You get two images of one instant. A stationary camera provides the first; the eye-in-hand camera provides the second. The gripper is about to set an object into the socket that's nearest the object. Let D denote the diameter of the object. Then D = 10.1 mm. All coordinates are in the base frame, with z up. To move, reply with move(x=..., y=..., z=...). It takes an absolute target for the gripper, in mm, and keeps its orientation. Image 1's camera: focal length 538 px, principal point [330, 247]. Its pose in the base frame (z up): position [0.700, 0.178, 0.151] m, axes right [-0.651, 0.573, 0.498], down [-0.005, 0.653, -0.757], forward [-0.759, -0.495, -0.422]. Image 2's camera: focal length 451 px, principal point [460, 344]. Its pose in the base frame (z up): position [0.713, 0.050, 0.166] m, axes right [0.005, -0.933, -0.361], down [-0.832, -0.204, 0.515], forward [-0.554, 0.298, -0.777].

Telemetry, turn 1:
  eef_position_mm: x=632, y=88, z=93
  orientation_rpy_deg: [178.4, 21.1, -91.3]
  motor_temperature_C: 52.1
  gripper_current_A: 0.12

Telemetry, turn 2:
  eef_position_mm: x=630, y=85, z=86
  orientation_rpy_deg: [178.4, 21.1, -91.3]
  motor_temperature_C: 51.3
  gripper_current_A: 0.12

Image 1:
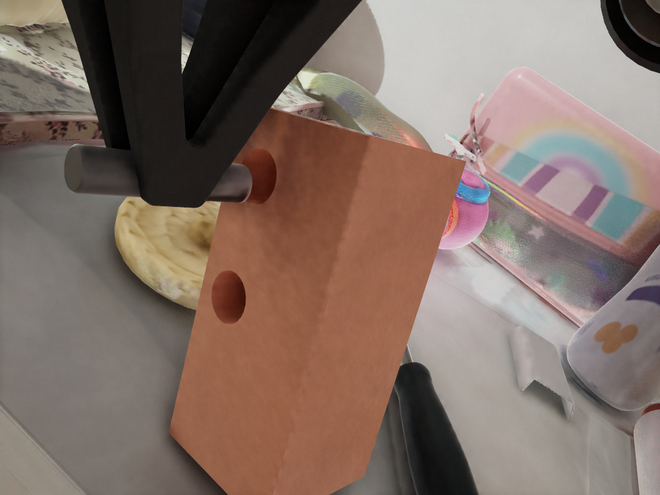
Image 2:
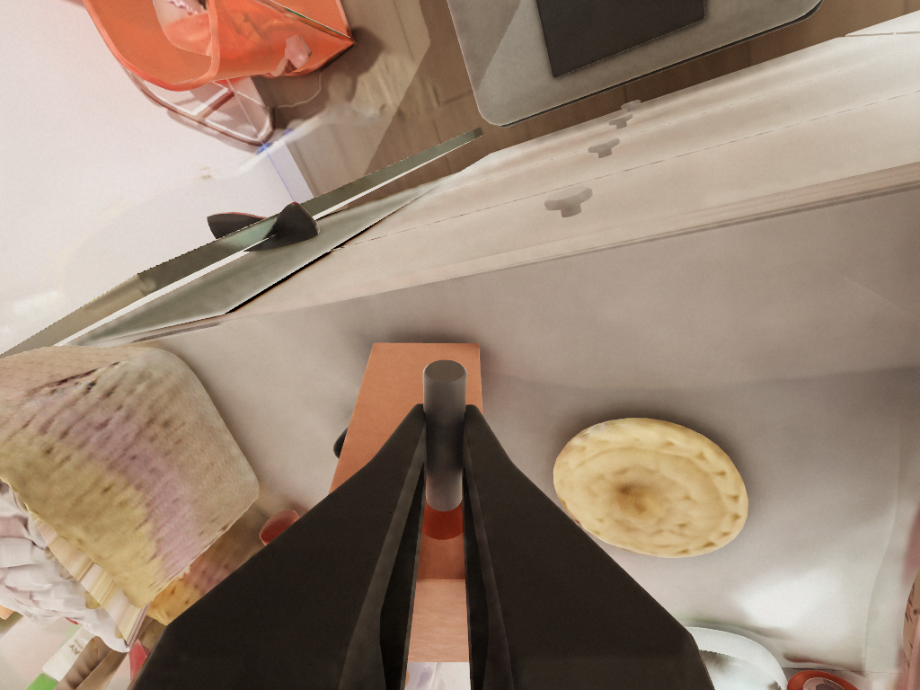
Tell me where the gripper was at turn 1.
x=632, y=88, z=93

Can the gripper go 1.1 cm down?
move(x=630, y=85, z=75)
